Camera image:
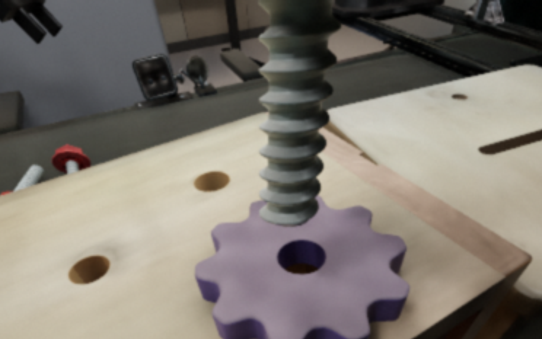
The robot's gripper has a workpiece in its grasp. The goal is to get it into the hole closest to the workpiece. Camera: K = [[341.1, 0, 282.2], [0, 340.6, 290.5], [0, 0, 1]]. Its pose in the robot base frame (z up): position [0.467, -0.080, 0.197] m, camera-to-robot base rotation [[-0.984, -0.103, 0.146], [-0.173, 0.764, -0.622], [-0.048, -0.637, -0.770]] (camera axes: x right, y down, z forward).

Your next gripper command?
Swing the workpiece's top 5° to the left and 9° toward the viewer, pivoting on its lower end. Shift the workpiece 3.3 mm to the right and 5.9 mm away from the viewer. Then push it straight in.
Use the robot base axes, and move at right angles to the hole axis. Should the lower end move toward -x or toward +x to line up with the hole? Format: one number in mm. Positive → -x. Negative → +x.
2.2
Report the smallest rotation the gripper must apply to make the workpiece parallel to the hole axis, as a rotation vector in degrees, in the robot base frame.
[-10, 4, 0]
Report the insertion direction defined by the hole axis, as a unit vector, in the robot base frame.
[0.00, 0.00, -1.00]
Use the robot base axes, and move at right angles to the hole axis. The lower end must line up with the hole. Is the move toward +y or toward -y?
-y
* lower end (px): [285, 217]
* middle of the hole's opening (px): [301, 256]
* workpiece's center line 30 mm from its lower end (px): [296, 29]
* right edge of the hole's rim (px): [325, 255]
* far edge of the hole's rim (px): [300, 239]
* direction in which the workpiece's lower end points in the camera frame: [-0.04, 0.75, 0.66]
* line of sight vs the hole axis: 45°
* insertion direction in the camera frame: [0.05, 0.64, 0.77]
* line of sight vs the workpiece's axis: 61°
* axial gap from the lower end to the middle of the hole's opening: 16.7 mm
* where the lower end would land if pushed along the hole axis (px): [288, 273]
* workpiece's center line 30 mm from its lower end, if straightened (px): [276, 36]
